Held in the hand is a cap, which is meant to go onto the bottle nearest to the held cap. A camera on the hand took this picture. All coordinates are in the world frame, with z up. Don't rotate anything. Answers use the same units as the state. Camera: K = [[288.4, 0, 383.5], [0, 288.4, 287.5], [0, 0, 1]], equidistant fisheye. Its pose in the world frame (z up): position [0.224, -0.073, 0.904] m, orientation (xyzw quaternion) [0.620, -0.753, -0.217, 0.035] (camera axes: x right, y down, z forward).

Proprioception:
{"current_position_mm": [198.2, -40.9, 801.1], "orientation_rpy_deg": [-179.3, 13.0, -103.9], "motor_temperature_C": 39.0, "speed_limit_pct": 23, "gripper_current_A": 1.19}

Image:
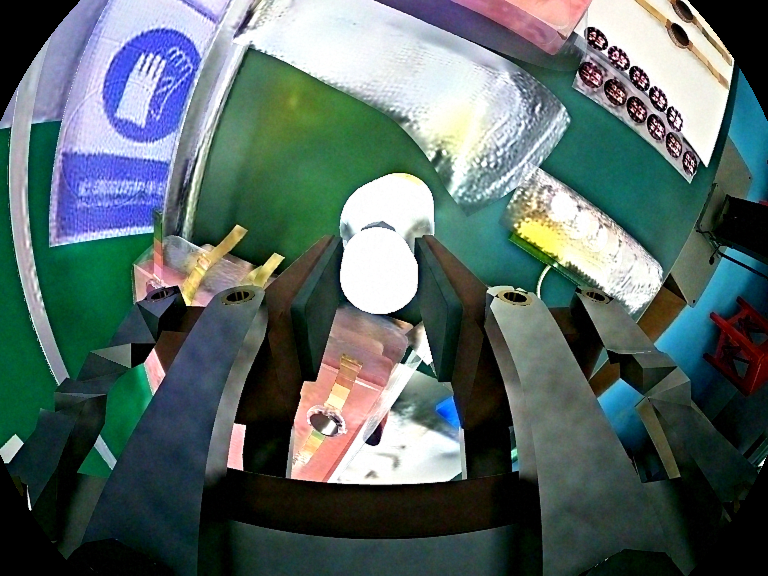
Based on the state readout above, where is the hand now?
[198.2, -40.9, 801.1]

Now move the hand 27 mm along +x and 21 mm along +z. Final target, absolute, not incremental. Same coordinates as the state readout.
[225.2, -40.9, 822.1]

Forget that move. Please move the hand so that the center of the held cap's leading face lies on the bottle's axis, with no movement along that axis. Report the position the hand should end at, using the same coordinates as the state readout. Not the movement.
[196.0, -25.1, 801.1]
